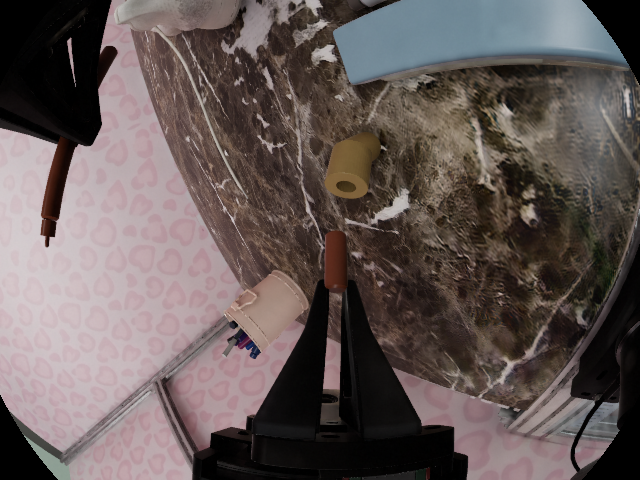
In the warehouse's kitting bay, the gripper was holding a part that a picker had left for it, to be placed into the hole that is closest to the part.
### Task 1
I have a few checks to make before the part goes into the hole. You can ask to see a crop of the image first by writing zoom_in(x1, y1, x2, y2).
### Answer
zoom_in(230, 170, 440, 380)
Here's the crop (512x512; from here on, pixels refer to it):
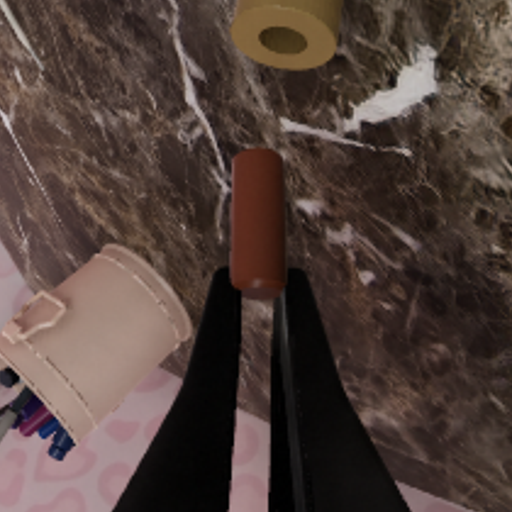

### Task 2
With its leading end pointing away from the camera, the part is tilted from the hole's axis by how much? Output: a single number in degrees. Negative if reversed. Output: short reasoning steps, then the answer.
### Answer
If it were straight, the part would be seen about 68° from end-on
It's seen about 61° from end-on
Its tail end leans 68 - 61 = 7° closer to the camera, so its leading end points farther from the camera
Answer: 7

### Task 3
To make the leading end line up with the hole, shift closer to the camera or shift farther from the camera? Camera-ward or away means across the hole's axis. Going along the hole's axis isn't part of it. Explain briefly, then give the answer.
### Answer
Leading end at (258, 157), hole at (283, 41)
Gap along the axis ≈ 35.2 mm
Pushed straight in, it lands at (282, 32)
Its miss has a component of 8.8 px closer to the camera
Scale that way ≈ 2.17 px/mm
Offset = 8.8 / 2.17 = 4.1 mm
Answer: Farther

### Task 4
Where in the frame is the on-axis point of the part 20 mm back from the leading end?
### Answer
(258, 239)

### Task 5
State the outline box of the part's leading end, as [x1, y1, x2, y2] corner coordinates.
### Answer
[232, 144, 284, 169]

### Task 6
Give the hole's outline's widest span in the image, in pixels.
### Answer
49

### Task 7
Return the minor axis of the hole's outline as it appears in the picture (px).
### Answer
27

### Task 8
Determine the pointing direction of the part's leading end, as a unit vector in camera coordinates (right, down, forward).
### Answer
[0.02, -0.88, 0.47]
